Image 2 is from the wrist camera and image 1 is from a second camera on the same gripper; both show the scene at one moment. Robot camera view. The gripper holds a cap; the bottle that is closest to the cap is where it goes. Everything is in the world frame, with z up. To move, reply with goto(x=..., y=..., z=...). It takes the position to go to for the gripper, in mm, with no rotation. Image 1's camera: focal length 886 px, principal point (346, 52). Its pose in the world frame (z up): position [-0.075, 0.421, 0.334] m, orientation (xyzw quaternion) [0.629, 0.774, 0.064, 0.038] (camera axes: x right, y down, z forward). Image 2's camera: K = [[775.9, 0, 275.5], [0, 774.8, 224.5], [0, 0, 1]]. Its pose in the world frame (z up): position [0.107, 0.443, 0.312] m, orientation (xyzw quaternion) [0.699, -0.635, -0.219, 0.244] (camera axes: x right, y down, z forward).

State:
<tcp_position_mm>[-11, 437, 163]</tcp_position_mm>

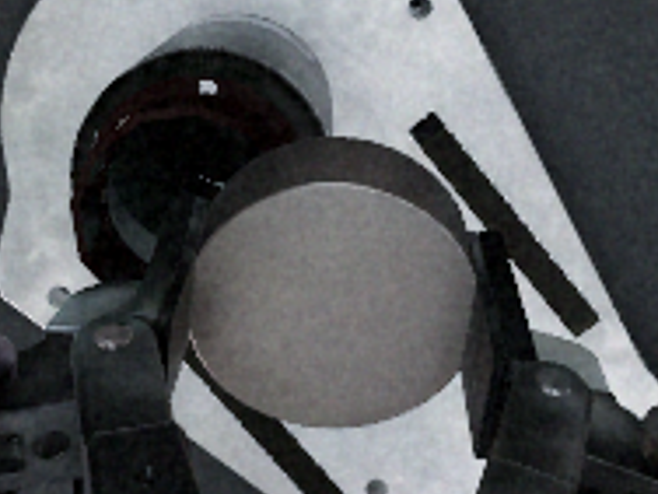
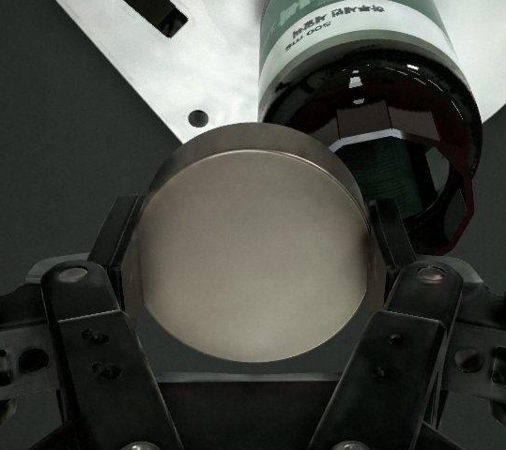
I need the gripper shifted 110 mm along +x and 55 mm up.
goto(x=99, y=437, z=218)
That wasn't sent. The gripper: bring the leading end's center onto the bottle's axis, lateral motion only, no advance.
goto(x=-10, y=405, z=163)
